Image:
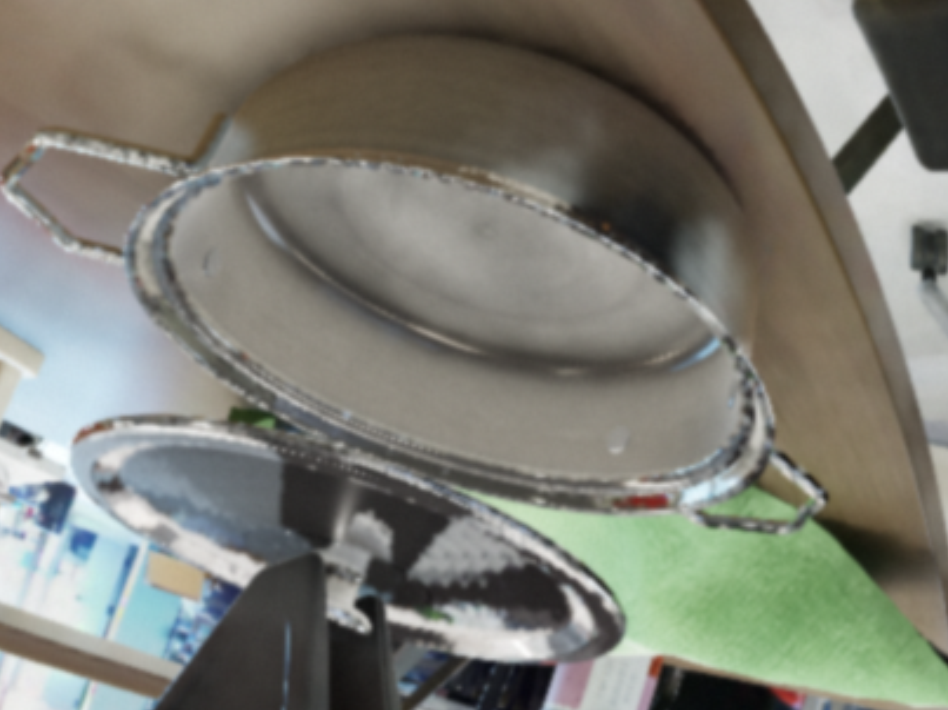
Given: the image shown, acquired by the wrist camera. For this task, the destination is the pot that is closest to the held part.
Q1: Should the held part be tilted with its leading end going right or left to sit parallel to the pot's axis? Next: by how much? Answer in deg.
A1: 1.0° right

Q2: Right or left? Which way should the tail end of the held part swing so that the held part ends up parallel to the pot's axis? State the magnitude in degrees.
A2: 1.0° left

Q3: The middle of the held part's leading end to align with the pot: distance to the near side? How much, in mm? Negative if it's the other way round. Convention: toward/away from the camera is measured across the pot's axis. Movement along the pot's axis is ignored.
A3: 23.7

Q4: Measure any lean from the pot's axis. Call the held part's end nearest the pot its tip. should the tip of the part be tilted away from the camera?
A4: no

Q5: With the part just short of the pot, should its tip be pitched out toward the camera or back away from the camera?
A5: Out toward the camera
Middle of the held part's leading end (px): (341, 556)
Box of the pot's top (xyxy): [124, 159, 772, 516]
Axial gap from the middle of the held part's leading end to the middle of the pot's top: 25.4 mm
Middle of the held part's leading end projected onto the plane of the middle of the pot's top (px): (388, 423)
